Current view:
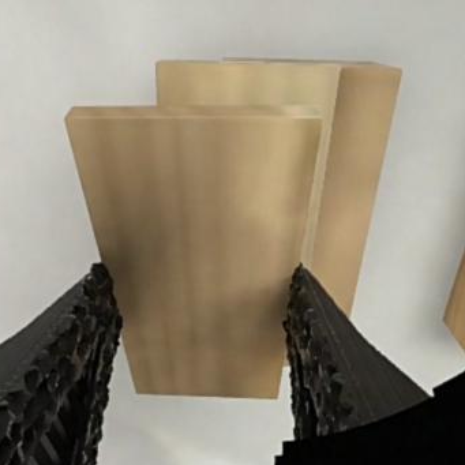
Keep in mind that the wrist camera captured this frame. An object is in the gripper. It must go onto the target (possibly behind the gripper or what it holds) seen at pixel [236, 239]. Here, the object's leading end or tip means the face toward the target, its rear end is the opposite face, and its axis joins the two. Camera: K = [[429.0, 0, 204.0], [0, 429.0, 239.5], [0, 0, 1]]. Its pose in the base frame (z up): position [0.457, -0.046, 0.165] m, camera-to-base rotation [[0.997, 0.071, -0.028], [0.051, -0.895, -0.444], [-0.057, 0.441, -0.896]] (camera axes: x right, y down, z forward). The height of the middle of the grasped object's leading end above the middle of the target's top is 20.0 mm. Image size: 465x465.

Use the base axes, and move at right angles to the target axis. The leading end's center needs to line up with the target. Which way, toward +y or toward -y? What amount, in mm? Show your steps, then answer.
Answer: Move to the right ≈ 9.3 mm, along [1.00, 0.02, 0.00]
Move away from the viewer ≈ -3.5 mm, along [0.02, -1.00, 0.00]
y: 9.3 × 0.02 + -3.5 × -1.0 = 3.7 mm
Answer: +y, 3.7 mm

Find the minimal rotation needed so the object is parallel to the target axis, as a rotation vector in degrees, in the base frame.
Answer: [-15, -1, 0]

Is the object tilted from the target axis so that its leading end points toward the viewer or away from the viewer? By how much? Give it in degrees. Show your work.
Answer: If it were straight, the object would be seen about 32° from end-on
It's seen about 47° from end-on
Its rear end leans 47 - 32 = 15° away from the viewer, so its leading end points toward the viewer
Answer: toward, 15 deg

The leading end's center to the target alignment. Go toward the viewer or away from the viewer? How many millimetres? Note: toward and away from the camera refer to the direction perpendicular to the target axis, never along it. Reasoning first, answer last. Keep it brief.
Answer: Leading end at [202, 282], target at [236, 239]
Gap along the axis ≈ 20.0 mm
Pushed straight on, it lands at [206, 247]
Its miss has a component of 10.2 px away from the viewer
Scale that way ≈ 2.92 px/mm
Offset = 10.2 / 2.92 = 3.5 mm
Answer: toward, 3.5 mm

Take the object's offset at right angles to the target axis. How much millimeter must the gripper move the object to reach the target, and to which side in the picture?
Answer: 9.3 mm to the right

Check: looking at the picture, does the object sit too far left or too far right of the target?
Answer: Too far left

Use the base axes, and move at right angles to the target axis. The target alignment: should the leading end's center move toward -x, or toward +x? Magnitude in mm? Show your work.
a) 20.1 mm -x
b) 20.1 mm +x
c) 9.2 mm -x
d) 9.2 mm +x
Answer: Move to the right ≈ 9.3 mm, along [1.00, 0.02, 0.00]
Move away from the viewer ≈ -3.5 mm, along [0.02, -1.00, 0.00]
x: 9.3 × 1.0 + -3.5 × 0.02 = 9.2 mm
Answer: d

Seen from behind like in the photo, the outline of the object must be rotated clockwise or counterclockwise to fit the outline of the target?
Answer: clockwise

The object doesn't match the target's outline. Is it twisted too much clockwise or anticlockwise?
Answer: anticlockwise

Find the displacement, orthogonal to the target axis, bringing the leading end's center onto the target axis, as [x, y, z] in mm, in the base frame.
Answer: [9.2, 3.7, 0.0]

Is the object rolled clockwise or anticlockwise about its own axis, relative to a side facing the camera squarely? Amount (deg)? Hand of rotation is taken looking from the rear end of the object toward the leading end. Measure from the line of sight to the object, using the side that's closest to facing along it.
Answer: anticlockwise, 5 deg
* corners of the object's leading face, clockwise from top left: [71, 104], [319, 103], [276, 384], [138, 379]
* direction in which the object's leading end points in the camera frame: [0.06, -0.66, 0.75]
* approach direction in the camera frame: [0.06, -0.44, 0.90]
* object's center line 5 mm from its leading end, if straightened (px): [200, 292]
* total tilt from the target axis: 15 deg
